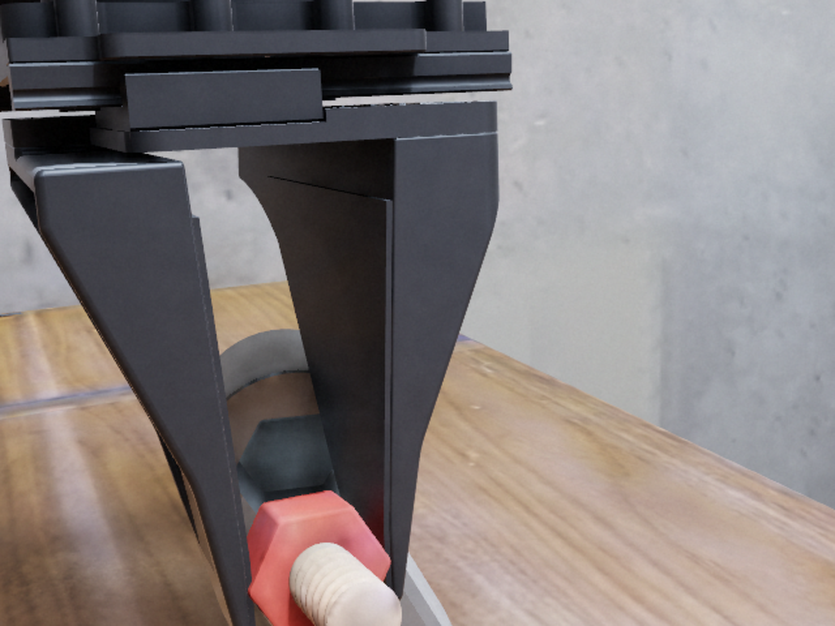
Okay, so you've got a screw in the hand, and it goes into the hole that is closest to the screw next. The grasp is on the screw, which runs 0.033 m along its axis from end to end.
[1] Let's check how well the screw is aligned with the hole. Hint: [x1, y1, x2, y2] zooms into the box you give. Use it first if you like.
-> [120, 246, 500, 626]
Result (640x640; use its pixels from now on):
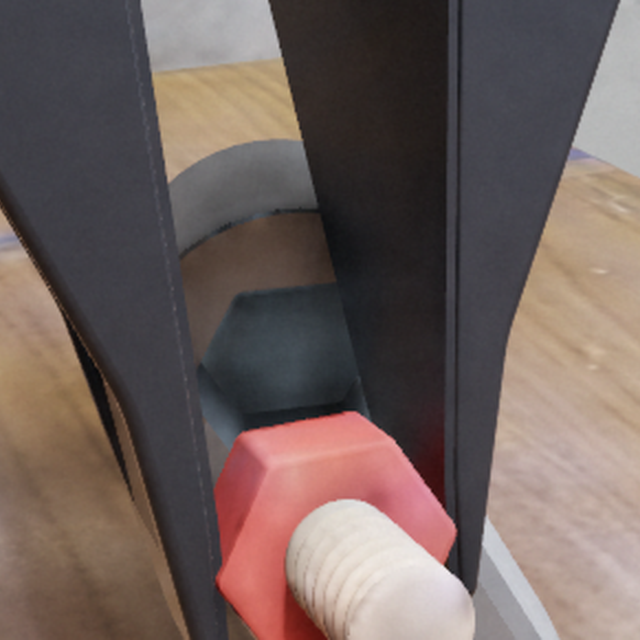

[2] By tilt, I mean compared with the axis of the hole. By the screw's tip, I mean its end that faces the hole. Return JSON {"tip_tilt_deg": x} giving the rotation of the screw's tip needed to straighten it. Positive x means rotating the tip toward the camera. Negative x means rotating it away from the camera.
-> {"tip_tilt_deg": 4.8}

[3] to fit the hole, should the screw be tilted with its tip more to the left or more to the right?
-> right

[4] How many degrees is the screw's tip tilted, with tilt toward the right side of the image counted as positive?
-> -12.9°

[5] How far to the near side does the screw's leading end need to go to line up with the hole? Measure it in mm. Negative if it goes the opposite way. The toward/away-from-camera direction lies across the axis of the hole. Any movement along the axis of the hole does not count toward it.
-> 3

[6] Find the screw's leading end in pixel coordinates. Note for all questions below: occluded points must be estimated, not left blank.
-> (304, 520)

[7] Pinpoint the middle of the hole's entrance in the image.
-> (299, 379)

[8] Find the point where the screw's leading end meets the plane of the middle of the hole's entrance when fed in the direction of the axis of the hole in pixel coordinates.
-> (280, 406)

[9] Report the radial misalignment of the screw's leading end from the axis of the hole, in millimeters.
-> 4

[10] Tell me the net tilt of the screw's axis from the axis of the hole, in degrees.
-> 13.7
